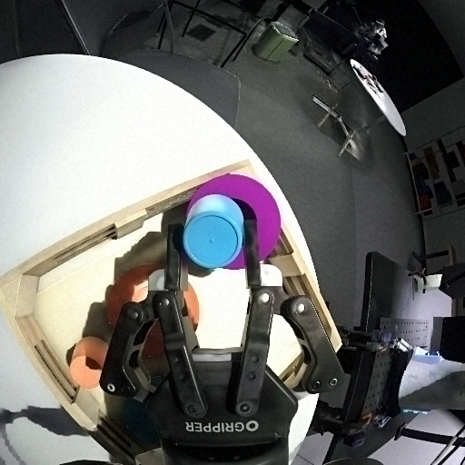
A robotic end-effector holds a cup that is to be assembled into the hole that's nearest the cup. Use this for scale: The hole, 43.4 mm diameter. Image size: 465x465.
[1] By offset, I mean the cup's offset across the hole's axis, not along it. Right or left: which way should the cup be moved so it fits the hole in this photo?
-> right

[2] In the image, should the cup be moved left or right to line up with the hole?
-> Right

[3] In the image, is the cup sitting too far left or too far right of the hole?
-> Left

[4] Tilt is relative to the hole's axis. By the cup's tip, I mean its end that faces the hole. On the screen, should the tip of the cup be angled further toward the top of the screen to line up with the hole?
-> No

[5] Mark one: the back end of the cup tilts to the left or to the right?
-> right

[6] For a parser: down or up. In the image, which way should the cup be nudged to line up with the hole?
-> down
